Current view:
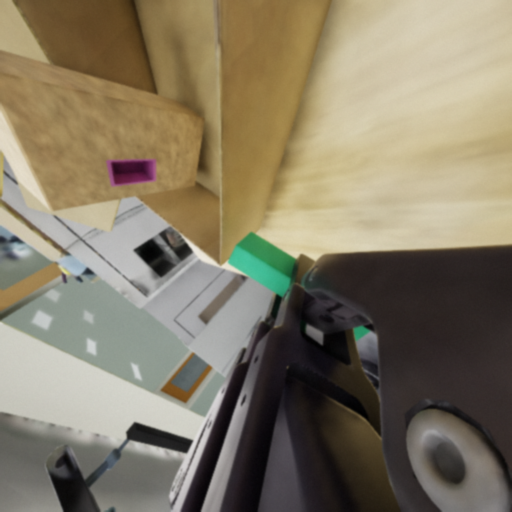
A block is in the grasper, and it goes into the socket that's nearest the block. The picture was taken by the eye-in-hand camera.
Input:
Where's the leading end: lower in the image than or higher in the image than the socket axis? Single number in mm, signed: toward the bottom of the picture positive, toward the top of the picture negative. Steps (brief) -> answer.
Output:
Leading end at (239, 245), socket at (134, 172)
Gap along the axis ≈ 99.4 mm
Pushed straight in, it lands at (138, 168)
Its miss has a component of 5.5 px toward the top of the picture
Scale that way ≈ 1.33 px/mm
Offset = 5.5 / 1.33 = 4.1 mm
=> -4.1
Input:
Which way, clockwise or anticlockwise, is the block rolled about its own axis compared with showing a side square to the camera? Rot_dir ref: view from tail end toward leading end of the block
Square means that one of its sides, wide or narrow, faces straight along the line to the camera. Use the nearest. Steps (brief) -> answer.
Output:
Across its leading end, its midline runs from (235, 254) to (244, 236)
Square to the camera, that would run from (233, 255) to (245, 236)
So it's rolled about 29° anticlockwise
=> Anticlockwise
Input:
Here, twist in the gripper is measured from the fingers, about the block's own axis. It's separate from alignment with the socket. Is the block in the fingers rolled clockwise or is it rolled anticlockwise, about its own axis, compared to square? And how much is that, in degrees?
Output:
3 deg clockwise
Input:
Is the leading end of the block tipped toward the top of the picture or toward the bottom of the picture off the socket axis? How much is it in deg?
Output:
6 deg down
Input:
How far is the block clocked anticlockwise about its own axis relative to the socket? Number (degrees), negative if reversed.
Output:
-11
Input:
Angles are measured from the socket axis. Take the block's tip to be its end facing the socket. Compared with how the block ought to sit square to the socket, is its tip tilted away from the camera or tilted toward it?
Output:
Toward it
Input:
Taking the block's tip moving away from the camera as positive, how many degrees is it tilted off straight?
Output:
-7°
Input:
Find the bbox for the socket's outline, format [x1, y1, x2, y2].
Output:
[110, 160, 153, 184]
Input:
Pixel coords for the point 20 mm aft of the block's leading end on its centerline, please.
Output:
(265, 261)
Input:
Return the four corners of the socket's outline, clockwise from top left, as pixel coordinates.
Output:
(110, 161), (153, 160), (153, 180), (114, 184)
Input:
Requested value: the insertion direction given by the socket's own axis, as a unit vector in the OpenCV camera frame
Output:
[-0.78, -0.60, 0.16]
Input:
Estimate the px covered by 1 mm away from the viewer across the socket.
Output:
1.4
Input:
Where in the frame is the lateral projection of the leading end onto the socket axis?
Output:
(235, 250)
